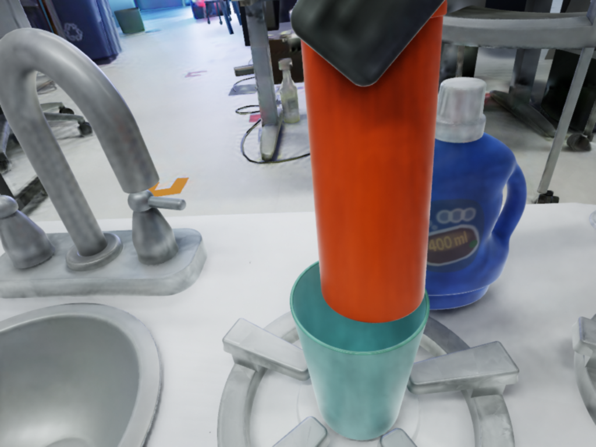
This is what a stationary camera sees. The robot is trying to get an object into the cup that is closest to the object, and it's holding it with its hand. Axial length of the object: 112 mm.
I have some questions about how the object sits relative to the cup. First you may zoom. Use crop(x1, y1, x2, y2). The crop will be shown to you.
crop(180, 40, 550, 410)
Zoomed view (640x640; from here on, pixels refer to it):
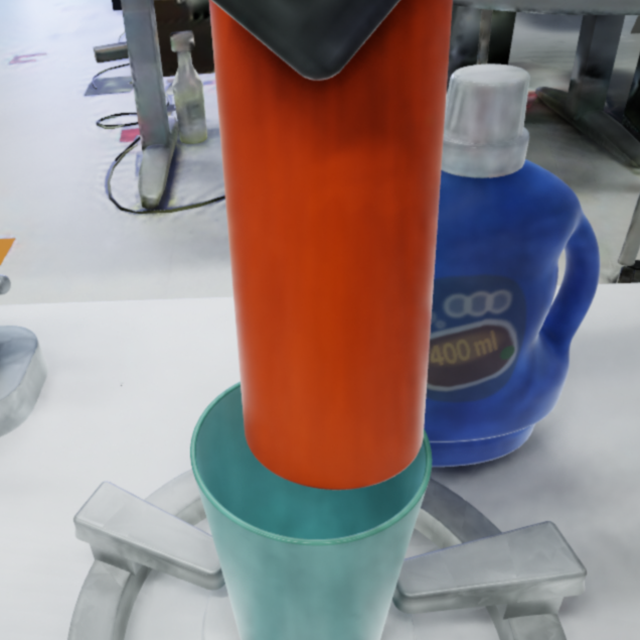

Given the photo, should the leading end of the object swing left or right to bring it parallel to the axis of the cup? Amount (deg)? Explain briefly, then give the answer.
Leading end at (331, 430)
50 mm back along its center line: (328, 192)
If it were straight, that would be at (337, 203)
The difference has a component of 8.0 px left
At about 6.31 px/mm, that's 8.0 / 6.31 = 1.3 mm
Its upper end leans asin(1.3 / 50) = 1° that way, so its leading end points right
Answer: 1° left

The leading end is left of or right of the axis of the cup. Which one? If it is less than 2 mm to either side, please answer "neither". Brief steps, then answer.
Leading end at (331, 430), cup at (307, 442)
Gap along the axis ≈ 3.5 mm
Pushed straight in, it lands at (331, 443)
Its miss has a component of 23.7 px right
Scale that way ≈ 4.95 px/mm
Offset = 23.7 / 4.95 = 4.8 mm
Answer: Right

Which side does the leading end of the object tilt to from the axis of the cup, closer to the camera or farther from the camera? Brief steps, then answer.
Leading end at (331, 430)
50 mm back along its center line: (328, 192)
If it were straight, that would be at (337, 203)
The difference has a component of 13.1 px farther from the camera
At about 2.69 px/mm, that's 13.1 / 2.69 = 4.9 mm
Its upper end leans asin(4.9 / 50) = 6° that way, so its leading end points closer to the camera
Answer: Closer

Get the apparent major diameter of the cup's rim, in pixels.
231

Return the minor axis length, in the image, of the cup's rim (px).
167

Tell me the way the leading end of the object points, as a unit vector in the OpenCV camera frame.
[0.10, 0.87, 0.49]

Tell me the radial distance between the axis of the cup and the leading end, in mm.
4.8

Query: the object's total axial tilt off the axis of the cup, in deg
6
